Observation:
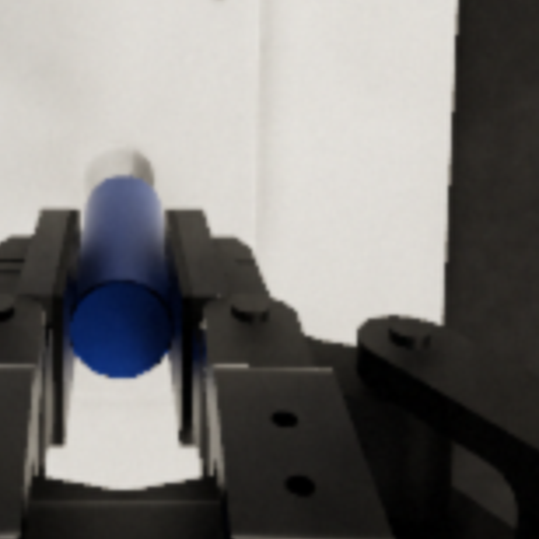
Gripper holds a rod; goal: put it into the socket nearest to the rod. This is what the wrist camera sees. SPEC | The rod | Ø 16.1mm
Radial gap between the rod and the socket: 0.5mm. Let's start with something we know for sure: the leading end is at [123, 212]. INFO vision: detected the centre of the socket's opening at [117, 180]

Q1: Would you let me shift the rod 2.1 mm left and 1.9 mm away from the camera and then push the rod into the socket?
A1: Yes. It's already straight, so go ahead.
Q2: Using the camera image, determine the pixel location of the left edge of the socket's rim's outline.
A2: [81, 176]
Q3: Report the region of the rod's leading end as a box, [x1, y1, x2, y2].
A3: [84, 174, 162, 249]
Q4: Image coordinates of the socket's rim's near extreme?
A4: [121, 144]
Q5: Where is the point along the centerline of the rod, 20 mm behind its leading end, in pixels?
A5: [122, 251]
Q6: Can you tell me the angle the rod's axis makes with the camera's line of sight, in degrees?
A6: 21
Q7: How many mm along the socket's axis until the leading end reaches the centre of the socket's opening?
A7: Hard to tell at this size: probably 20 to 42 mm. A closer look would help.
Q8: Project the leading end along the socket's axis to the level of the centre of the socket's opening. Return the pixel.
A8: [127, 173]
